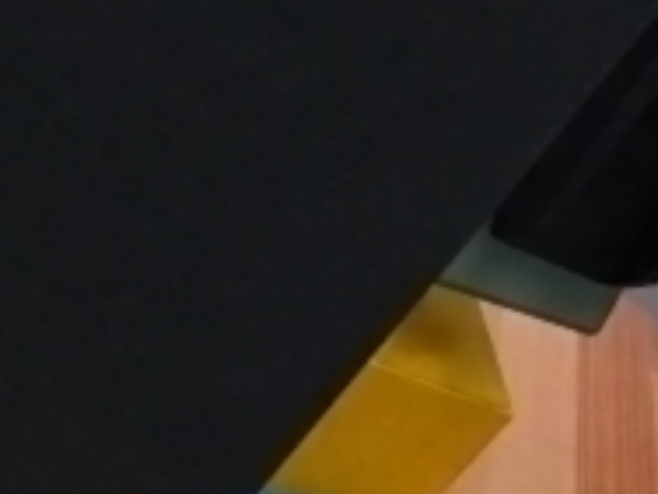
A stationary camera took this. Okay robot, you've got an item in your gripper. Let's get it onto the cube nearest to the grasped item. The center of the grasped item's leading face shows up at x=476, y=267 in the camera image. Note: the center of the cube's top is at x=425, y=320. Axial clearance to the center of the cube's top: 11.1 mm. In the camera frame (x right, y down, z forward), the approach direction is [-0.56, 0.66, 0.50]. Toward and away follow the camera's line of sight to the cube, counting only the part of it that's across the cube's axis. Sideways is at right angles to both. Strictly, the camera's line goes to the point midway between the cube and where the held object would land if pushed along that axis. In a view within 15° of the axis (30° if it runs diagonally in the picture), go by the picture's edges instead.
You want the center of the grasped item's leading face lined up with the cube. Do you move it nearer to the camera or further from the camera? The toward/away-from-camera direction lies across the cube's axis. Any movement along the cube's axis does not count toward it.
Nearer
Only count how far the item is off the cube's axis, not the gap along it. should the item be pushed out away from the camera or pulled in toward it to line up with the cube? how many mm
pulled in toward the camera, 1.8 mm
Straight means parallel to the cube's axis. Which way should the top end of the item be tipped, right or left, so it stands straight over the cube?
It should be tipped right.
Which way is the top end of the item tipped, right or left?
It's tipped left.
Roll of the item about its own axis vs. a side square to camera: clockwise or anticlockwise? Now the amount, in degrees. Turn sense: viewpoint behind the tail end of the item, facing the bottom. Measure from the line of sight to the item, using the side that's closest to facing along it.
Anticlockwise, 28°
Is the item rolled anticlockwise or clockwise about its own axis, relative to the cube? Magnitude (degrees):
Clockwise, 3°
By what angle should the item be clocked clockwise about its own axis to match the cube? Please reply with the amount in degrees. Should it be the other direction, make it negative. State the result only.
-3
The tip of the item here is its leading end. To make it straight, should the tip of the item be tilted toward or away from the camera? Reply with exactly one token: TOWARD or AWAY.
AWAY
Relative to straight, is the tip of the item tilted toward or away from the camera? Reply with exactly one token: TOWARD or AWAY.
TOWARD
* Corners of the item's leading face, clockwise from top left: x=360, y=195, x=529, y=255, x=599, y=343, x=412, y=281
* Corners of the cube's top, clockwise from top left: x=332, y=226, x=479, y=290, x=520, y=417, x=361, y=355
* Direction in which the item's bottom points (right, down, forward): [-0.42, 0.84, 0.34]
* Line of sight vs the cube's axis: 62°
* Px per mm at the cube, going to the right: 6.8
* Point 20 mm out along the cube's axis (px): x=507, y=225
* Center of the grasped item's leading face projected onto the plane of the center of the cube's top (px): x=431, y=318
